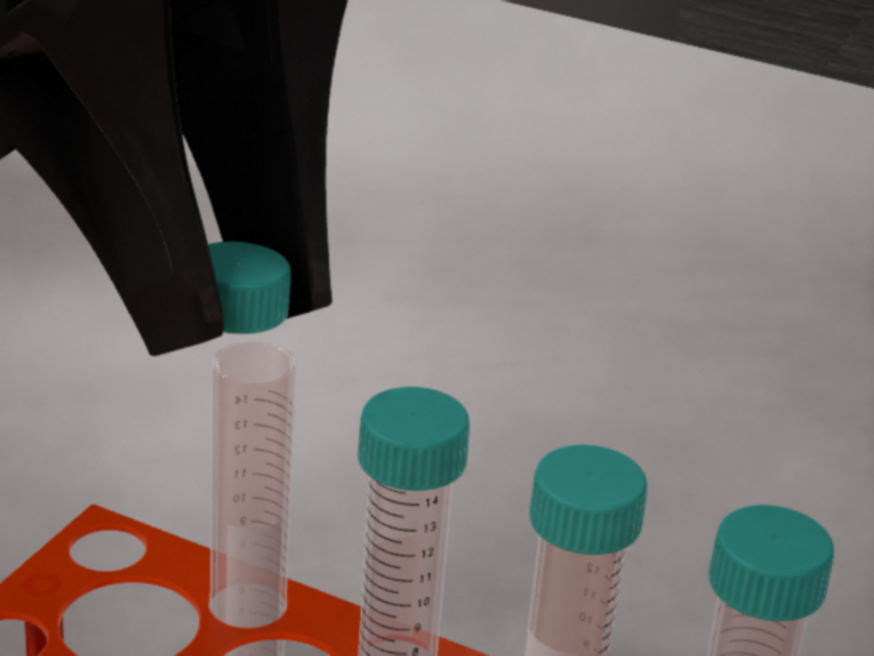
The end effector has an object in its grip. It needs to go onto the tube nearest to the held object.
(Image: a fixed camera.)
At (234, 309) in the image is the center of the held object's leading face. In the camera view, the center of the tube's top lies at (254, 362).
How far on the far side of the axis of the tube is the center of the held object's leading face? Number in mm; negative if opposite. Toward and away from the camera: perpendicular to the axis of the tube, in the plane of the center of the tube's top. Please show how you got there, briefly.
Lower end at (234, 309), tube at (254, 362)
Gap along the axis ≈ 7.6 mm
Pushed straight on, it lands at (233, 342)
Its miss has a component of 19.8 px farther from the camera
Scale that way ≈ 2.63 px/mm
Offset = 19.8 / 2.63 = 7.5 mm
So: 7.5
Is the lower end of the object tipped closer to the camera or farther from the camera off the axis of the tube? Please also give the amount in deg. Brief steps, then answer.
Lower end at (234, 309)
10 mm back along its center line: (238, 265)
If it were straight, that would be at (235, 266)
The difference has a component of 1.8 px farther from the camera
At about 2.48 px/mm, that's 1.8 / 2.48 = 0.7 mm
Its top leans asin(0.7 / 10) = 4° that way, so its lower end points closer to the camera
So: Closer, 4°
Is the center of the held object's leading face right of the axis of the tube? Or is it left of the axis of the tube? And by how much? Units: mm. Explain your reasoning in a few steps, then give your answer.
Lower end at (234, 309), tube at (254, 362)
Gap along the axis ≈ 7.6 mm
Pushed straight on, it lands at (233, 342)
Its miss has a component of 21.0 px left
Scale that way ≈ 4.98 px/mm
Offset = 21.0 / 4.98 = 4.2 mm
So: Left, 4.2 mm
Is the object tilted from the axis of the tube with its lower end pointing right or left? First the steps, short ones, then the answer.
Lower end at (234, 309)
10 mm back along its center line: (238, 265)
If it were straight, that would be at (235, 266)
The difference has a component of 3.0 px right
At about 5.06 px/mm, that's 3.0 / 5.06 = 0.6 mm
Its top leans asin(0.6 / 10) = 3° that way, so its lower end points left
So: Left
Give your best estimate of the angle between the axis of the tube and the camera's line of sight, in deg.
58°
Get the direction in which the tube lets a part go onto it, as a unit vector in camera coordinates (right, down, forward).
[-0.07, 0.85, 0.52]
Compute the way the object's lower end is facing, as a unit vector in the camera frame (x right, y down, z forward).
[-0.12, 0.89, 0.45]
